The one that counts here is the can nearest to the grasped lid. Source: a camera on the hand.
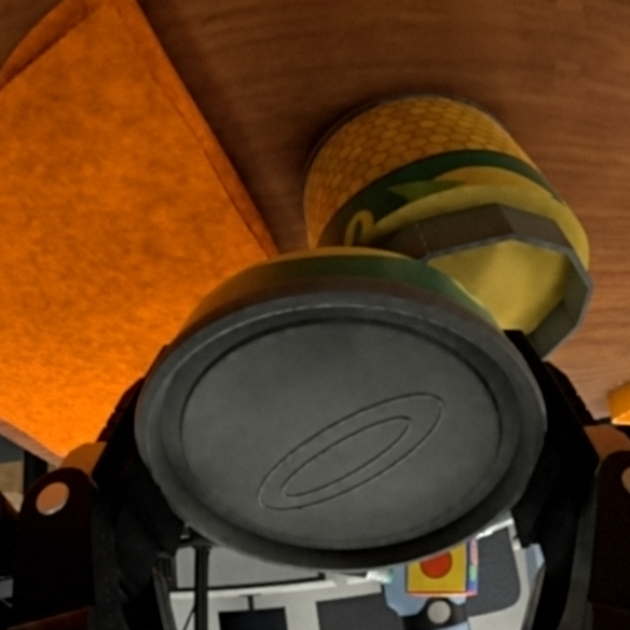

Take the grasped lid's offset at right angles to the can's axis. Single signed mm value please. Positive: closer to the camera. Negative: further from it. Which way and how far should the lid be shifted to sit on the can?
-9.8

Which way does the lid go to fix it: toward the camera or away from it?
Away from the camera, 9.8 mm.

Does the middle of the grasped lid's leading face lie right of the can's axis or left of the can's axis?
Left

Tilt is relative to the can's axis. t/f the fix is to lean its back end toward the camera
false

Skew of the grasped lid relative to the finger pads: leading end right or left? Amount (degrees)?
0°

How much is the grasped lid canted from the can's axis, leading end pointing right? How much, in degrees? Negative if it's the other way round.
1
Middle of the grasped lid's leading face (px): (340, 419)
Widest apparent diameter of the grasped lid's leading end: 350 px
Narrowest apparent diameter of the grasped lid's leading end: 270 px
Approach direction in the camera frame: [-0.14, -0.89, 0.44]
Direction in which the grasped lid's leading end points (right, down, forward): [0.00, -0.66, 0.75]
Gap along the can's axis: 15.7 mm
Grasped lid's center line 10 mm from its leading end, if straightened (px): (349, 473)
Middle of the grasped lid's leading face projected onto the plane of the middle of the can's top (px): (329, 346)
